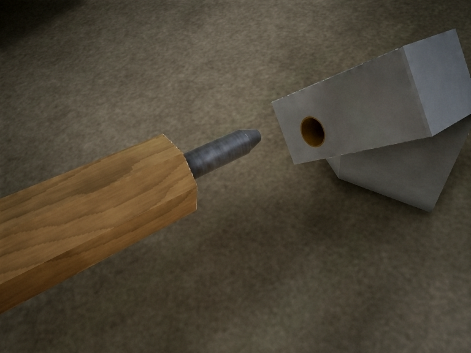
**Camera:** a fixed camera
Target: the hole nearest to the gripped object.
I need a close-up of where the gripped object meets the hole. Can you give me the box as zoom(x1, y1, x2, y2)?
zoom(180, 20, 380, 220)
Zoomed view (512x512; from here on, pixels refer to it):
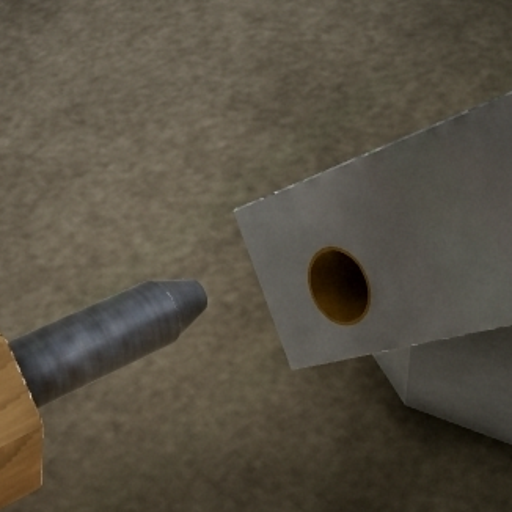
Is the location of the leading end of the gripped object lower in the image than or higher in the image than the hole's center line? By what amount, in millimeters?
6.1 mm higher
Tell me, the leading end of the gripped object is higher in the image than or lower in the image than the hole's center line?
higher
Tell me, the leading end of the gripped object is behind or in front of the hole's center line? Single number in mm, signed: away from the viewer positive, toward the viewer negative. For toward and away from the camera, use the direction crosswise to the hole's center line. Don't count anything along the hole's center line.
-2.0
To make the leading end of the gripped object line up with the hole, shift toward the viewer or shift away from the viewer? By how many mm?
2.0 mm away
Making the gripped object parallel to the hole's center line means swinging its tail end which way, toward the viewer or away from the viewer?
toward
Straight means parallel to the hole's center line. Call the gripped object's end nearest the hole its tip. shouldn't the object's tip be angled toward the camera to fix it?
no
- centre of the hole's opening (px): [338, 286]
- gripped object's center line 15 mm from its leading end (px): [98, 340]
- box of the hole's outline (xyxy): [310, 250, 367, 322]
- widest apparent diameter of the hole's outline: 75 px
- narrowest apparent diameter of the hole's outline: 53 px
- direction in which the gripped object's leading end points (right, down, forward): [0.77, -0.40, 0.50]
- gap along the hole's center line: 23.9 mm
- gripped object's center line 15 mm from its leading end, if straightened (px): [99, 334]
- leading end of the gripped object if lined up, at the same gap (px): [207, 344]
